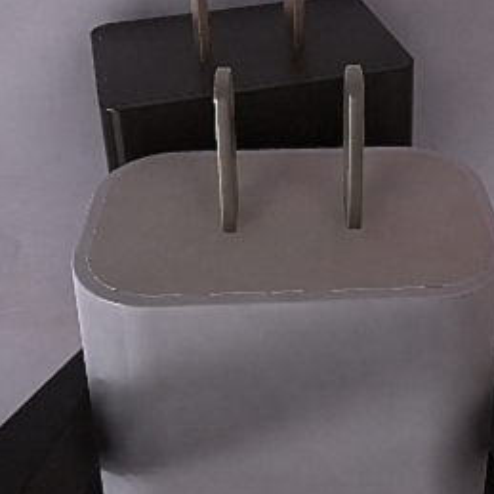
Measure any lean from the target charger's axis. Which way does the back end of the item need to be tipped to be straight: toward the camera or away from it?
The back end needs to be tipped away from the camera.

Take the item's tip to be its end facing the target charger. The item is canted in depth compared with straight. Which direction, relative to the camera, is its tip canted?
Away from the camera

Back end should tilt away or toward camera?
away

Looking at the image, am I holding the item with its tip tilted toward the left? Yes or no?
No
